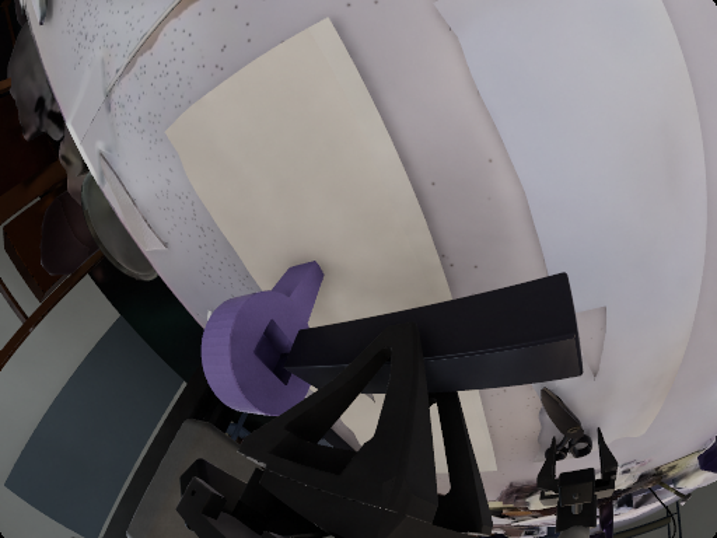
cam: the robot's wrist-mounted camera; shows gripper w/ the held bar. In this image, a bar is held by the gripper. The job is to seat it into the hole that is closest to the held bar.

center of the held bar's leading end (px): (310, 361)
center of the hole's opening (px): (278, 352)
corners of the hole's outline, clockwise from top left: (271, 317), (300, 352), (286, 386), (252, 352)
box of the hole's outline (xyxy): [252, 317, 300, 386]
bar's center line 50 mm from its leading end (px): (375, 357)
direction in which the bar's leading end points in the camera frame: [-0.75, 0.25, 0.61]
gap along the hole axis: 20.9 mm
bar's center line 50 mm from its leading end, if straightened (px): (387, 356)
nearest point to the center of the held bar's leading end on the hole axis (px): (304, 351)
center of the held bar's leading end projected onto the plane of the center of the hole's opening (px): (284, 362)
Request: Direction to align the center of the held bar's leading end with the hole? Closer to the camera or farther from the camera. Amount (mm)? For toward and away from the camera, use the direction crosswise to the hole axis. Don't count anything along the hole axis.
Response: closer, 5.1 mm
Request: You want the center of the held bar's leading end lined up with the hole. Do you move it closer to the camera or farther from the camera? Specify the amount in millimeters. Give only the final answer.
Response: closer, 5.1 mm
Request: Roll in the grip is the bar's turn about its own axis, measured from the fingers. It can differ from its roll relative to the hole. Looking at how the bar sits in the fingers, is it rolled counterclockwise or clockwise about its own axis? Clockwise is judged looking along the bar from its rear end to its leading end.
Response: counterclockwise
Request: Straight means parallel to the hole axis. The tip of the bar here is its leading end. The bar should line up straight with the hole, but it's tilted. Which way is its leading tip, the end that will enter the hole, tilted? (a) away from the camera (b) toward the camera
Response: a
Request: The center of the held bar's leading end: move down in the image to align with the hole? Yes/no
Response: no
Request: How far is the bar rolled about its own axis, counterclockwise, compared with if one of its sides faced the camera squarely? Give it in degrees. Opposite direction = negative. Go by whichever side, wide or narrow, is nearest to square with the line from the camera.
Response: -30.4
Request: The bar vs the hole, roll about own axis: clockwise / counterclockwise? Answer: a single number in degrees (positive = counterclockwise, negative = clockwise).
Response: 7.6
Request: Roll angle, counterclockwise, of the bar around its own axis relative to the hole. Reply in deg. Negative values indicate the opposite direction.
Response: 7.6
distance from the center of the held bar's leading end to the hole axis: 8.4 mm
